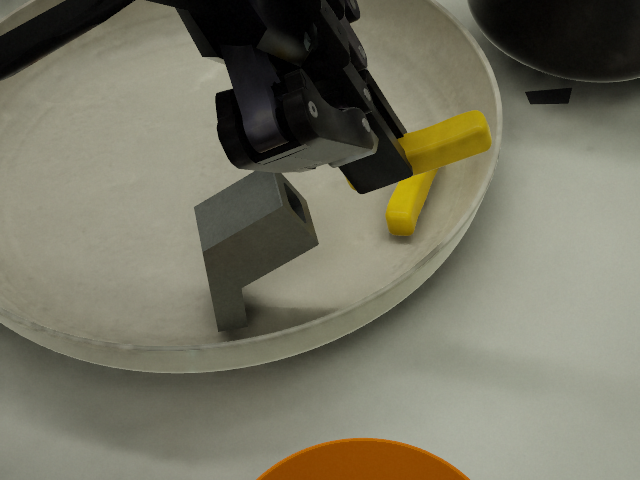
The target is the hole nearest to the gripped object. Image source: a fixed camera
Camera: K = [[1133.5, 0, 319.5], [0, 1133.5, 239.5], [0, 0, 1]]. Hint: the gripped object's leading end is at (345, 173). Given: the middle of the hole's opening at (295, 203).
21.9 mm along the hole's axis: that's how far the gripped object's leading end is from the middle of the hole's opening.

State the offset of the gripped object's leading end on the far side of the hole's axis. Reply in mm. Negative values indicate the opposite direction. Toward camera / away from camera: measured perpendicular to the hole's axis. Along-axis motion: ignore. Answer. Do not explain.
-0.6

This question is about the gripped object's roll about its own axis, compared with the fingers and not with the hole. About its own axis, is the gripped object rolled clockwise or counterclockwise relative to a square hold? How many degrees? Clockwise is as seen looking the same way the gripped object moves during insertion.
Clockwise, 1 deg

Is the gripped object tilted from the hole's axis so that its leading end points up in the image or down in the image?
Up

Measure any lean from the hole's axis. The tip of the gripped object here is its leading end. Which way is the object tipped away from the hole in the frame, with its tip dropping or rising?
rising

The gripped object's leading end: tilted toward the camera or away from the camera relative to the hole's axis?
Away

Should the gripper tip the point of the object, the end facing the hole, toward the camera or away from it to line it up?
Toward the camera
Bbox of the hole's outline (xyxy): [283, 182, 306, 223]
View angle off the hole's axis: 76 deg
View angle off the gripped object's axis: 76 deg
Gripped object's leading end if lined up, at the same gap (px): (345, 173)
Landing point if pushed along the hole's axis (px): (294, 203)
